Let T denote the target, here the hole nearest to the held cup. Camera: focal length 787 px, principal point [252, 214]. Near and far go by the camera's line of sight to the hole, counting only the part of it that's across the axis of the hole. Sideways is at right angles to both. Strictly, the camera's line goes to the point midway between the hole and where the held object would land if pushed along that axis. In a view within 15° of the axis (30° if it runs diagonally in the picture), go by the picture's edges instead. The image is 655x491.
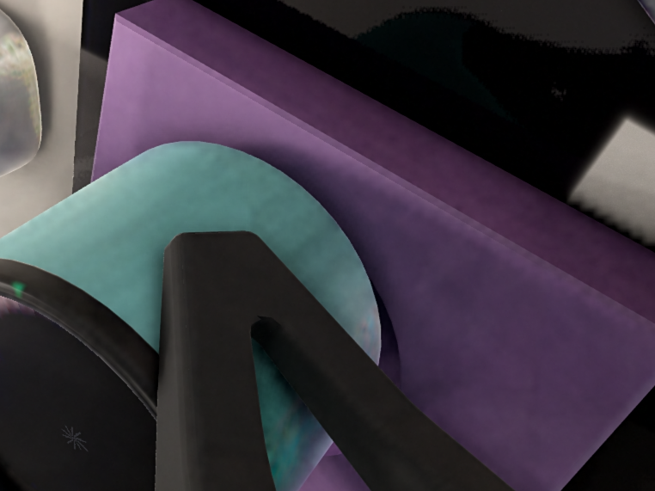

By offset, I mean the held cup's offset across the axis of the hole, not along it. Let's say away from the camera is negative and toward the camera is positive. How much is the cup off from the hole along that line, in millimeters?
+10 mm

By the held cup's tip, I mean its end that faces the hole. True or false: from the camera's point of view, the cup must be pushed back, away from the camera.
True

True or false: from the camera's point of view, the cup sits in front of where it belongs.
True

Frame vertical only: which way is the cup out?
Toward the top

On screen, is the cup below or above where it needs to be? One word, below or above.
above
